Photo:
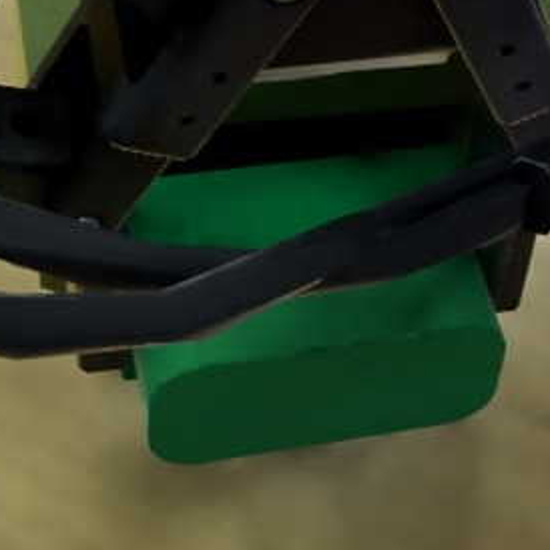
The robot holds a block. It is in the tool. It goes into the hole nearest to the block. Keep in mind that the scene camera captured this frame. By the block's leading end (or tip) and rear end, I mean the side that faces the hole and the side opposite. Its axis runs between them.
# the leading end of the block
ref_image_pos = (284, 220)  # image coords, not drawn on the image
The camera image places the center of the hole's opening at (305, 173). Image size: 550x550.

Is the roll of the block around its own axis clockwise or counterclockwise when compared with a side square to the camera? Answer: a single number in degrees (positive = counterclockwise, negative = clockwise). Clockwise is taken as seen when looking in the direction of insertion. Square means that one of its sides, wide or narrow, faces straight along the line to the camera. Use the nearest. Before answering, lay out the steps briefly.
Across its leading end, its midline runs from (106, 242) to (453, 200)
Square to the camera, that would run from (110, 266) to (454, 176)
So it's rolled about 12° clockwise
=> -12
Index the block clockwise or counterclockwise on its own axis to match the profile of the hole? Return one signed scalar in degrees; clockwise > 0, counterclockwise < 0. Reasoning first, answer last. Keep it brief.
Across its leading end, its midline runs from (106, 242) to (453, 200)
Matched to the hole, that would run from (105, 241) to (453, 201)
So it's rolled about 1° counterclockwise
=> 1
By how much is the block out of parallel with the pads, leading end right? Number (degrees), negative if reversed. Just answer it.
0
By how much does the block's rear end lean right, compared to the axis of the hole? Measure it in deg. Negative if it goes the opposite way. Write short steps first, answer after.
Leading end at (284, 220)
30 mm back along its center line: (319, 353)
If it were straight, that would be at (316, 361)
The difference has a component of 4.9 px right
At about 5.95 px/mm, that's 4.9 / 5.95 = 0.8 mm
Its rear end leans asin(0.8 / 30) = 2° that way, so its leading end points left
=> 2
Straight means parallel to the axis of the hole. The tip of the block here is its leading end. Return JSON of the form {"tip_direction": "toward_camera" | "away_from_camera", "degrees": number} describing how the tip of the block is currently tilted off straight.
{"tip_direction": "away_from_camera", "degrees": 4}
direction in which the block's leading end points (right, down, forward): [-0.28, -0.72, 0.64]
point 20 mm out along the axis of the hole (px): (326, 262)
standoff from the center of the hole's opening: 8.7 mm
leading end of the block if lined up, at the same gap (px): (314, 211)
